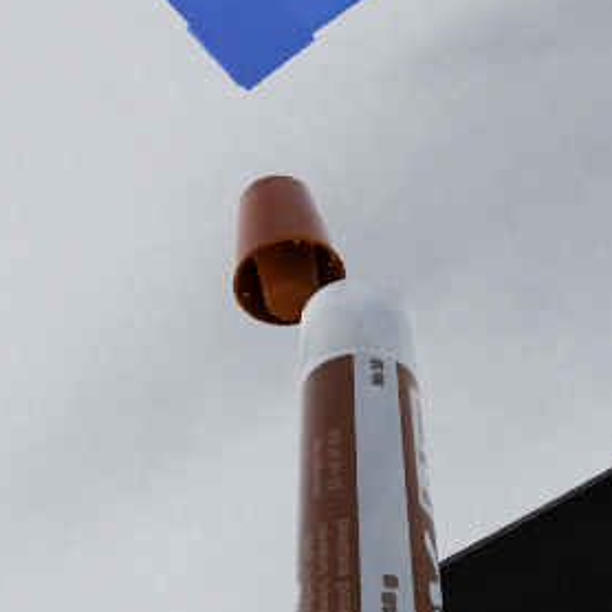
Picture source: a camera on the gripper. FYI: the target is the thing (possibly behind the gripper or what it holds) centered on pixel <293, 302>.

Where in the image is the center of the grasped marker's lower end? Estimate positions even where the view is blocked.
[357, 321]
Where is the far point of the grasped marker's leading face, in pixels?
[365, 363]
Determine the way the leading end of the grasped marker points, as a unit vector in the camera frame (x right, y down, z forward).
[-0.05, -0.71, 0.70]
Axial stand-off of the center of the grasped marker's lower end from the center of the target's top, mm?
9.2 mm
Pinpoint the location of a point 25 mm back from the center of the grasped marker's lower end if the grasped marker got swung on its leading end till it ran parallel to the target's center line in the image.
[388, 438]
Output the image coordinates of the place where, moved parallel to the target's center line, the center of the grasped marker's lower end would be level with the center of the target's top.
[348, 285]
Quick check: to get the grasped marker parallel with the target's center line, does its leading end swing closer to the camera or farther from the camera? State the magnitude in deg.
3 degrees closer
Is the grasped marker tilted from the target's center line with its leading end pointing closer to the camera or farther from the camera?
farther
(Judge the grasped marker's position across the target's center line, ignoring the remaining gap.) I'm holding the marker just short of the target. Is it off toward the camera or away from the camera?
It's off toward the camera.
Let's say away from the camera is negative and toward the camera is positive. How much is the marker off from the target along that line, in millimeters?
+0.9 mm
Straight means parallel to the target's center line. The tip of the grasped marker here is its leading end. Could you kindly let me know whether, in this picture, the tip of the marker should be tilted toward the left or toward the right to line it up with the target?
The tip should be tilted toward the left.
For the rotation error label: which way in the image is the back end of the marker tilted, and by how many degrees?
Left, 8°
